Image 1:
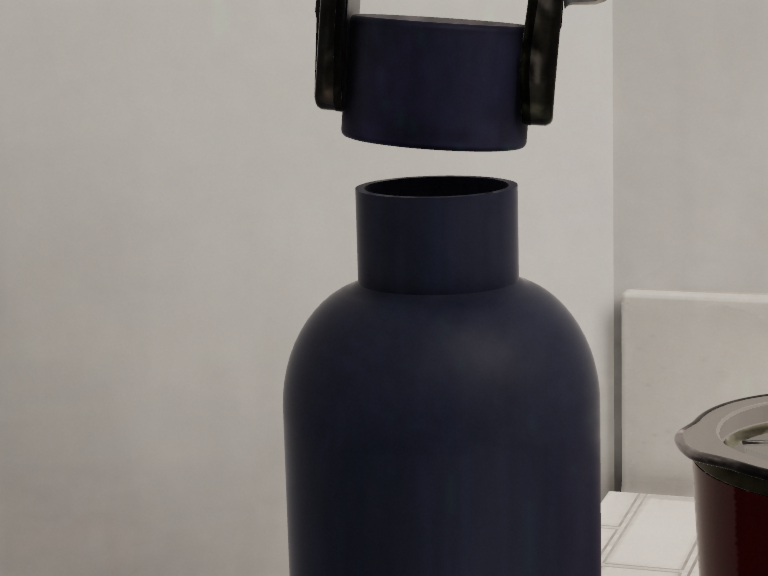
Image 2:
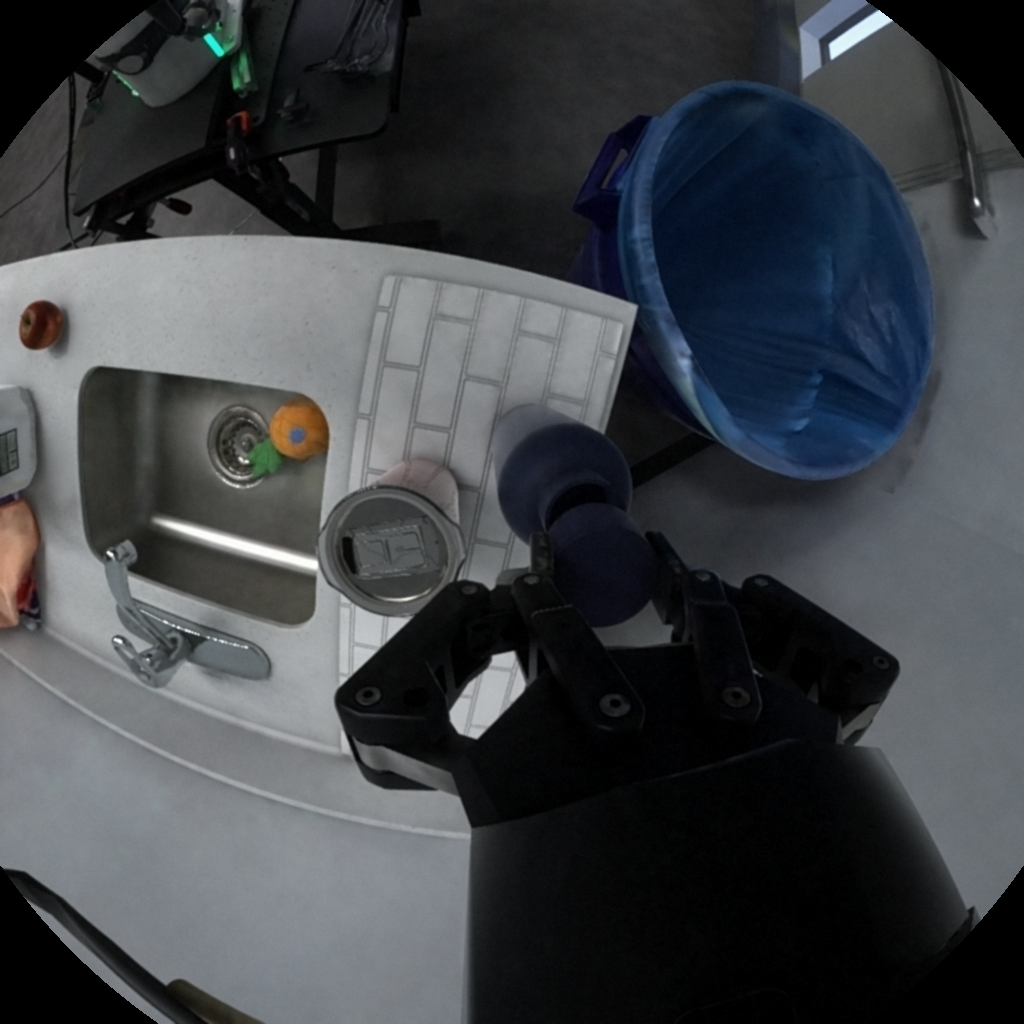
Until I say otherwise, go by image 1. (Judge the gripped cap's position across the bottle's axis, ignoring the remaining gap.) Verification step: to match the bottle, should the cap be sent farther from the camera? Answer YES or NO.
NO

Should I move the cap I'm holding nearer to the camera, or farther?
I should move it nearer.

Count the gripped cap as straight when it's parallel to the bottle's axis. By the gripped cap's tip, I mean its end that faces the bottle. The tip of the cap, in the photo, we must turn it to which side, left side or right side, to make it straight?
right

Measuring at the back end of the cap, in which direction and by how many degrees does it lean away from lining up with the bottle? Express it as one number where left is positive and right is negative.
-5°
